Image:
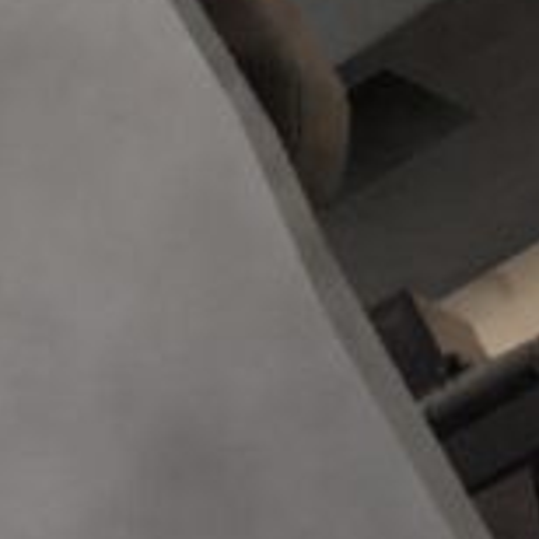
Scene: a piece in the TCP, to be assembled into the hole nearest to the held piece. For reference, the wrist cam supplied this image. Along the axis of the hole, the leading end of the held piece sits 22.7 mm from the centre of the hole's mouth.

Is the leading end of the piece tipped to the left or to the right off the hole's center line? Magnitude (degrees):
0 degrees
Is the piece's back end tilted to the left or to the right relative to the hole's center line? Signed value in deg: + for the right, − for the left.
0
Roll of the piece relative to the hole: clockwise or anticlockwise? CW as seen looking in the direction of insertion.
clockwise
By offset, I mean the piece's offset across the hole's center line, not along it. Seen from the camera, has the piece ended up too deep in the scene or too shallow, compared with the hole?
Too deep
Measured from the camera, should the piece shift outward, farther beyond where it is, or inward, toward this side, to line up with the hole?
Inward
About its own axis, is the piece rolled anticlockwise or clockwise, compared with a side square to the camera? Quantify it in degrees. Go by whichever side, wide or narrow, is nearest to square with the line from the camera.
anticlockwise, 14 degrees
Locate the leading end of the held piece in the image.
(351, 353)
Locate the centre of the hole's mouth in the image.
(346, 150)
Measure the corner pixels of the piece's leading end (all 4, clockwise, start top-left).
(219, 389), (406, 285), (470, 320), (304, 410)
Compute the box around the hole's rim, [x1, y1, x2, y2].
[203, 67, 478, 219]
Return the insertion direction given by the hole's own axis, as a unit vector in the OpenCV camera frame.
[-0.40, -0.88, 0.27]
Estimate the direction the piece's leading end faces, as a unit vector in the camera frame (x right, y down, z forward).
[-0.40, -0.87, 0.27]
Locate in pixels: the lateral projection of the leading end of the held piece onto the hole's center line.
(424, 312)
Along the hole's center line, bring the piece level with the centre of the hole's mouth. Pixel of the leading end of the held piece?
(276, 192)
